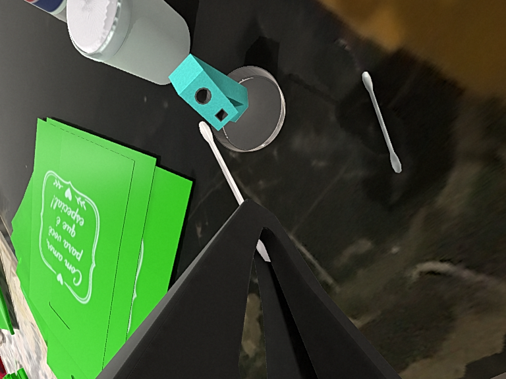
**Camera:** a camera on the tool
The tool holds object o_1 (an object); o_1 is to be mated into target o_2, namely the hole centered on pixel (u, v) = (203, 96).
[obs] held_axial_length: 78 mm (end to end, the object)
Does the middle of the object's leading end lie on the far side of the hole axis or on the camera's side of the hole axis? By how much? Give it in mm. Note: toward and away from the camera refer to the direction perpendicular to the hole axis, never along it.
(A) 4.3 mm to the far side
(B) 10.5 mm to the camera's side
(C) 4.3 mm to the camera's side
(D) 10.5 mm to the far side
C
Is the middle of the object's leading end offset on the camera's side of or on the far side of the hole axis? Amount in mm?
4.3 mm to the camera's side
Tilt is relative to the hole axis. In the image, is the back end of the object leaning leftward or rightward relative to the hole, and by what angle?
Leftward, 3°
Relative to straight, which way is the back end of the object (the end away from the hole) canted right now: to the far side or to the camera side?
Far side
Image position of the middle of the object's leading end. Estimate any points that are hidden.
(201, 122)
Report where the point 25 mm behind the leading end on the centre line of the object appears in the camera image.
(217, 154)
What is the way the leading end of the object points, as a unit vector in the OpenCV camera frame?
[-0.42, -0.76, 0.50]
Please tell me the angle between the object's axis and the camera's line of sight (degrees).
38
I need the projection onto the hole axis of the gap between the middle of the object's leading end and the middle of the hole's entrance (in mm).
26.4
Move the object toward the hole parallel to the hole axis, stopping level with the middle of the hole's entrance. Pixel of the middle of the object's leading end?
(186, 98)
